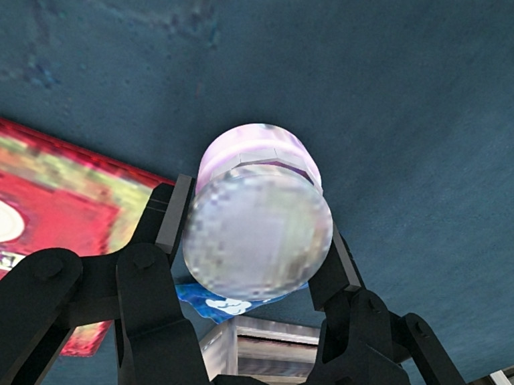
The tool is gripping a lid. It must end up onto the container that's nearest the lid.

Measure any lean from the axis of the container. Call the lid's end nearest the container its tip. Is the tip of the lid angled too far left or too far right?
Too far left

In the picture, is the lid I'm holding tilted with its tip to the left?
Yes

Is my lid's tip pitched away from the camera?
Yes.

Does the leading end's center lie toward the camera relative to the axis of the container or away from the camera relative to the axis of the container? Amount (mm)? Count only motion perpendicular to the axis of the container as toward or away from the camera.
2.4 mm away

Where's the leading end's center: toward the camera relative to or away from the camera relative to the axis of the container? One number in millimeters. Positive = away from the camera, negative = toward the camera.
2.4

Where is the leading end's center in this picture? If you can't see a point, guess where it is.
(257, 231)

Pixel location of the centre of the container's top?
(263, 210)

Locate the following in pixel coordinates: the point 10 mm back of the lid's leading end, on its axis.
(261, 246)

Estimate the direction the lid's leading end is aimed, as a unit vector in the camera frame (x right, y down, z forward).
[-0.15, -0.40, 0.90]

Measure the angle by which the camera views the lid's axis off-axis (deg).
34

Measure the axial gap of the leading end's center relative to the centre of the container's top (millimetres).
9.4

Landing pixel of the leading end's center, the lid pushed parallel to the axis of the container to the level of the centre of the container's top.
(254, 216)
